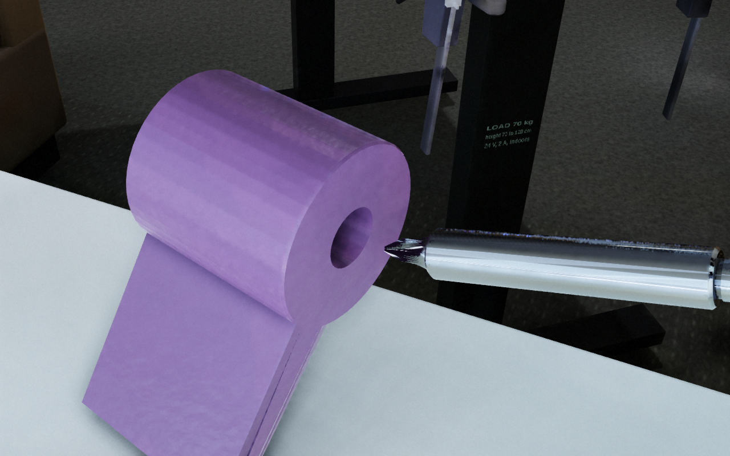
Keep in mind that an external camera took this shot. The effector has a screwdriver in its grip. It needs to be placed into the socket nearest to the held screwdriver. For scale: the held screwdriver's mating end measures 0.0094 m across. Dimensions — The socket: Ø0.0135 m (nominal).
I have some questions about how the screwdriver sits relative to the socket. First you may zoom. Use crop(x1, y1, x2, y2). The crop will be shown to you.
crop(250, 100, 520, 370)
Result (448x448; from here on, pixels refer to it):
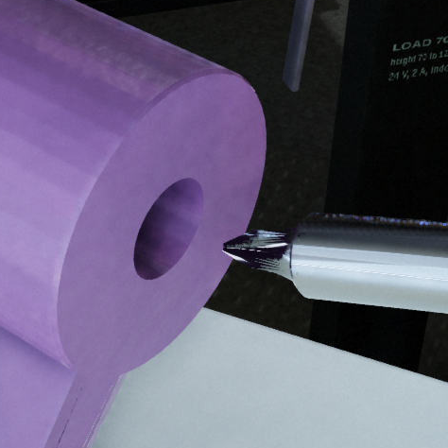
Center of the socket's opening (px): (169, 229)
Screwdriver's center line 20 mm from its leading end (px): (382, 261)
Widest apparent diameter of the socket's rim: 112 px
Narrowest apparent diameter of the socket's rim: 52 px
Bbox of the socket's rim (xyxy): [133, 178, 203, 279]
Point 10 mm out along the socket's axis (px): (236, 264)
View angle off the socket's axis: 62 deg
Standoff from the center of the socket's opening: 10 mm
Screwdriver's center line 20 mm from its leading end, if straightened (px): (373, 326)
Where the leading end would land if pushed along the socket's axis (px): (159, 213)
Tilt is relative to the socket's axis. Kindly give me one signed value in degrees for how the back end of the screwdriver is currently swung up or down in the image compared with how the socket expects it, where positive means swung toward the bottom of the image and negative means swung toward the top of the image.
-19°
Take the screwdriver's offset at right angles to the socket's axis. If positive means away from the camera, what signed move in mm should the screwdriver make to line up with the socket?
+4 mm
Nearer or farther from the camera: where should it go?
farther
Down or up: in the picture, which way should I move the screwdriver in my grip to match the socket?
down
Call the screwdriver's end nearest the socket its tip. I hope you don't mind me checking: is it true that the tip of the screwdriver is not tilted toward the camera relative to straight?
Yes
